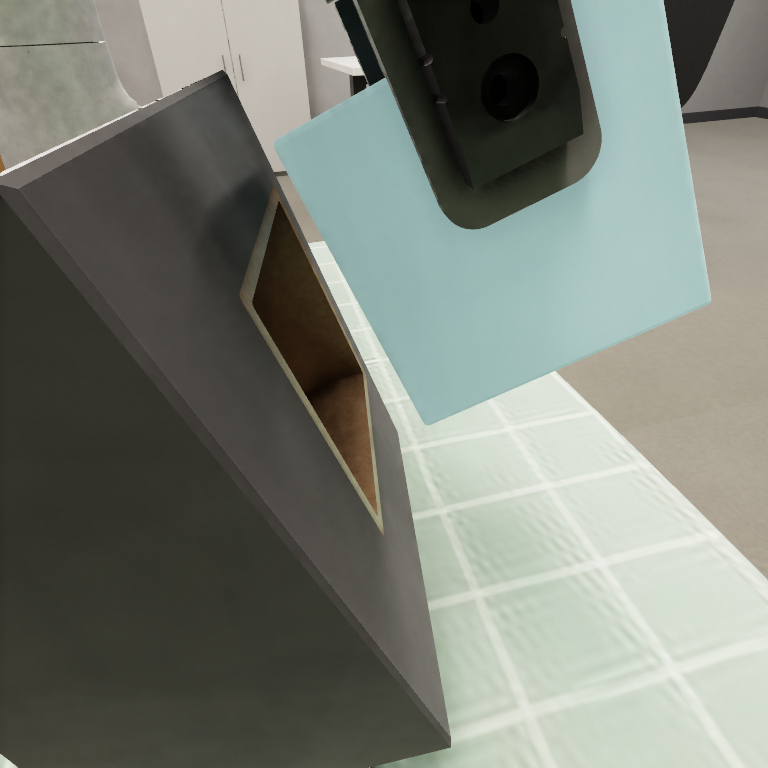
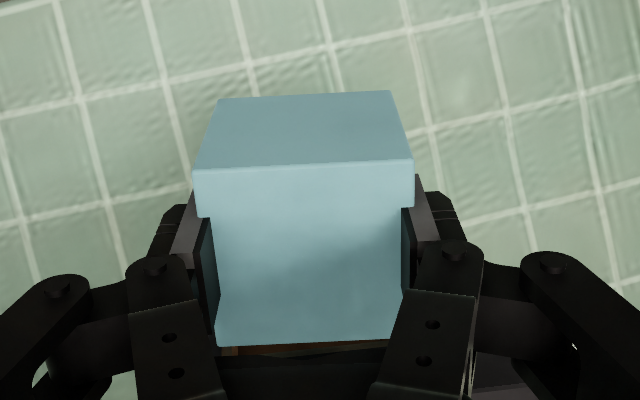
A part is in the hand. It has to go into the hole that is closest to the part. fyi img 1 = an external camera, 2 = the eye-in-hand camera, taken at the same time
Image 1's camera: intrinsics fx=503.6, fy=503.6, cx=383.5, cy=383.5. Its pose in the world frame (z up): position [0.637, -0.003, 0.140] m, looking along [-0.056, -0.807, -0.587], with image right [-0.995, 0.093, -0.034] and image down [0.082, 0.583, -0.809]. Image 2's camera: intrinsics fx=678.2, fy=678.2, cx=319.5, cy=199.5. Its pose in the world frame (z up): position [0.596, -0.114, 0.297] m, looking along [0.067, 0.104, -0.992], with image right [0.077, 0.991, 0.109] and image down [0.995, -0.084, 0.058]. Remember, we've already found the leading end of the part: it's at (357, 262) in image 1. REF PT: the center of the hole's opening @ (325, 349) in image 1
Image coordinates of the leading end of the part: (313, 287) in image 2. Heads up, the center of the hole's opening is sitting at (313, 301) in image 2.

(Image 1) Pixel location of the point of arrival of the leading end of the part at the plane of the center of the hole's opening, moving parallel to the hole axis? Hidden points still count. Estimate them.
(294, 286)
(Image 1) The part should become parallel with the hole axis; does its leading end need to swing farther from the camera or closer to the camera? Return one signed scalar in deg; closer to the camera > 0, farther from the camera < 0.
1.1
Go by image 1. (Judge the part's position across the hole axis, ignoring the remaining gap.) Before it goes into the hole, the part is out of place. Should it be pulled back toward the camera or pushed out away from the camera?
Pushed out
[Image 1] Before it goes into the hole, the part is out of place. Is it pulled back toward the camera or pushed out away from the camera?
Pulled back
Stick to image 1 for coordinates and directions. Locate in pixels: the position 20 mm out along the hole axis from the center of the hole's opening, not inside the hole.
(412, 317)
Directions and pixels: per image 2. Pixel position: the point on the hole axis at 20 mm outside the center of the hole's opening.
(310, 245)
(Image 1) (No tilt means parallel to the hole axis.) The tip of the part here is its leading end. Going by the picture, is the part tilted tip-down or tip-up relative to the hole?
tip-down
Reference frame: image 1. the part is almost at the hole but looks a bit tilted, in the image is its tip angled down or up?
its tip is angled down.
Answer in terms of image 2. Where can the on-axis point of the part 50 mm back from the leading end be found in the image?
(303, 127)
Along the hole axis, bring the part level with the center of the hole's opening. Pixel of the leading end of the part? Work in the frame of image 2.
(315, 327)
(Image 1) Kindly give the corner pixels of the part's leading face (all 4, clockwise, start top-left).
(269, 143), (301, 126), (400, 320), (425, 429)
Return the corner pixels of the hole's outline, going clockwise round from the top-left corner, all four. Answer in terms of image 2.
(230, 271), (376, 257), (413, 337), (231, 357)
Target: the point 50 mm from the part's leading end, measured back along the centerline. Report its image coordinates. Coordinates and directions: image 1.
(602, 138)
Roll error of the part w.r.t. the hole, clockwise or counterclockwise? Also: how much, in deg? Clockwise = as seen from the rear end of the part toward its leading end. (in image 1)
clockwise, 6.8°
